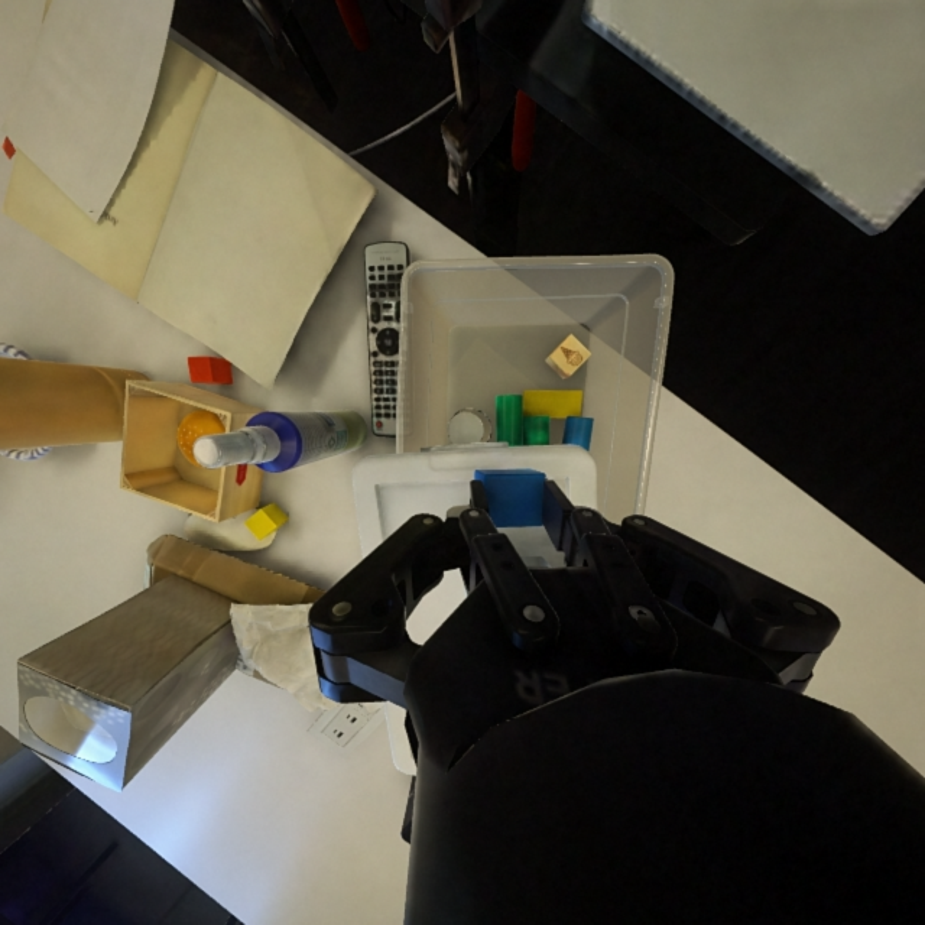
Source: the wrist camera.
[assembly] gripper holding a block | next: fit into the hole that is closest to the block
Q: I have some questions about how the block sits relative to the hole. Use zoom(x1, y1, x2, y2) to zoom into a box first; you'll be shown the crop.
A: zoom(460, 430, 650, 620)
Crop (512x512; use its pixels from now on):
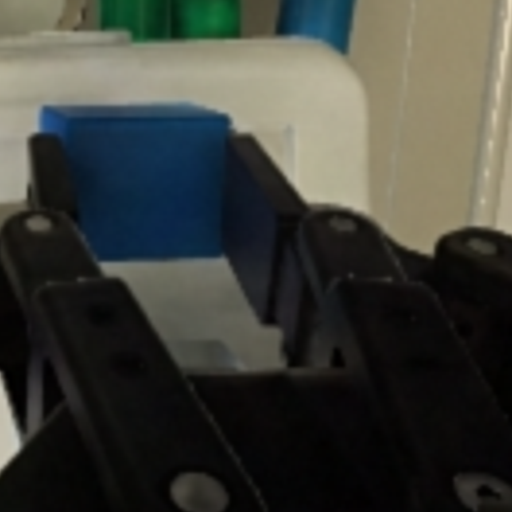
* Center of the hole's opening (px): (155,361)
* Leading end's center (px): (127,249)
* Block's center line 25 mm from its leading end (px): (132,132)
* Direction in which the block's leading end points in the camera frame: [-0.02, 0.99, 0.14]
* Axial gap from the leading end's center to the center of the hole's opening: 21.9 mm
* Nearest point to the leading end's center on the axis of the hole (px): (160,260)
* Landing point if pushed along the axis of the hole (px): (123,346)
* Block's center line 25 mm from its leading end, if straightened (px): (132,133)
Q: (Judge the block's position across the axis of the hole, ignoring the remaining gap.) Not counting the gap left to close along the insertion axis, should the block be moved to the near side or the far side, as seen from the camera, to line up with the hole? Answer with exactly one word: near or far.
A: near
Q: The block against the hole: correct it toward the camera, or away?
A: toward the camera
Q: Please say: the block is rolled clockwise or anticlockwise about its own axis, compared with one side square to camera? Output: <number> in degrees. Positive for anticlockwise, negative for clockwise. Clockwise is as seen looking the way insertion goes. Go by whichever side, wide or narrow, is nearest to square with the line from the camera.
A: 18
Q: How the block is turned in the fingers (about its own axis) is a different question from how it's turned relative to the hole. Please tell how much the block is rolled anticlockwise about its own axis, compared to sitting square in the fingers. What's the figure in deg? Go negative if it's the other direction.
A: 7
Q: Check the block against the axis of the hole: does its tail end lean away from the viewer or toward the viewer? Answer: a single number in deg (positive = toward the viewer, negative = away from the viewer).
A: -2
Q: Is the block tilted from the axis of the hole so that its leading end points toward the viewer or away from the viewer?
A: Toward
